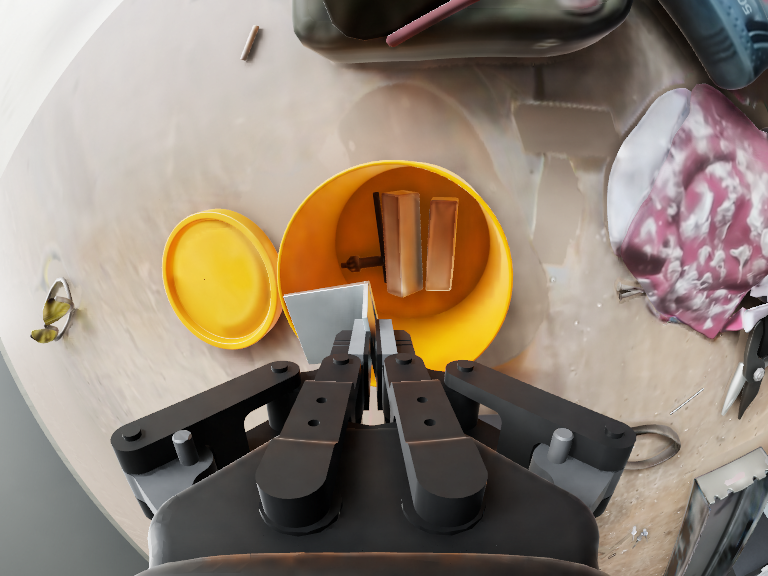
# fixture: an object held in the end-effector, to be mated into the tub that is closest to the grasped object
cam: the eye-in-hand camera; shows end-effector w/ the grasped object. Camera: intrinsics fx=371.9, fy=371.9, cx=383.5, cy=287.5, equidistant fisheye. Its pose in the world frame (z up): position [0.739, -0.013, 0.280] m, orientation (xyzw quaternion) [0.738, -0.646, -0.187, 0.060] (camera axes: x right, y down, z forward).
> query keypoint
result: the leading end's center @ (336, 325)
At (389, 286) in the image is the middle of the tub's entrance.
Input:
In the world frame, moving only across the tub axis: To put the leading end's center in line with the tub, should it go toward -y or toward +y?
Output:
-y

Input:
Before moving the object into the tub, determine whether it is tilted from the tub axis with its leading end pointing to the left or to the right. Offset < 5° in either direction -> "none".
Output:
Left

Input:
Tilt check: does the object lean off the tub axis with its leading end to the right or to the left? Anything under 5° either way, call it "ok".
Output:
Left

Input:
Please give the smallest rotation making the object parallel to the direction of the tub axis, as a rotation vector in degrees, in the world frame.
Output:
[-12, 2, 0]

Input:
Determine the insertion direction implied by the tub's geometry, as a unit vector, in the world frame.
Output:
[0.00, 0.00, -1.00]

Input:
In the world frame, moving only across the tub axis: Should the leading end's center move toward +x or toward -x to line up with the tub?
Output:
+x

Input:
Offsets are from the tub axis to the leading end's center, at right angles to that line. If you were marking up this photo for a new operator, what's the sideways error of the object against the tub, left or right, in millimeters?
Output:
Left, 24.1 mm

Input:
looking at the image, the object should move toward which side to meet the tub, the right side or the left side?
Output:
the right side

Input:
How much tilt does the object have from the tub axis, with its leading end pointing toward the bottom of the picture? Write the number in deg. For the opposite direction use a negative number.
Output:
-3

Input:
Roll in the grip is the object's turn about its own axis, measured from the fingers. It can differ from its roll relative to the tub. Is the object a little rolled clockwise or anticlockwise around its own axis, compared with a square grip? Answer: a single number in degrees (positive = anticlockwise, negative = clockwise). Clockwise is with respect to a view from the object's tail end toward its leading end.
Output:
12

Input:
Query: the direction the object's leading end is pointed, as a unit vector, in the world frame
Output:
[0.03, 0.21, -0.98]

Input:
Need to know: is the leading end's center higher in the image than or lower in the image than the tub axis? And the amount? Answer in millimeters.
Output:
Lower, 18.7 mm

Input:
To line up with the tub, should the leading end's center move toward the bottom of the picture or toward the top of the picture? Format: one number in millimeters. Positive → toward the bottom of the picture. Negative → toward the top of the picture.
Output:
-18.7
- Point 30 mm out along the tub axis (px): (375, 311)
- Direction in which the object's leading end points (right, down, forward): [-0.01, -0.39, 0.92]
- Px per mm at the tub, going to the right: 2.1
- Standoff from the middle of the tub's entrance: 7.8 mm
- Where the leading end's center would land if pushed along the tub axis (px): (341, 318)
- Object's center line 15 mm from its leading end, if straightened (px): (325, 339)
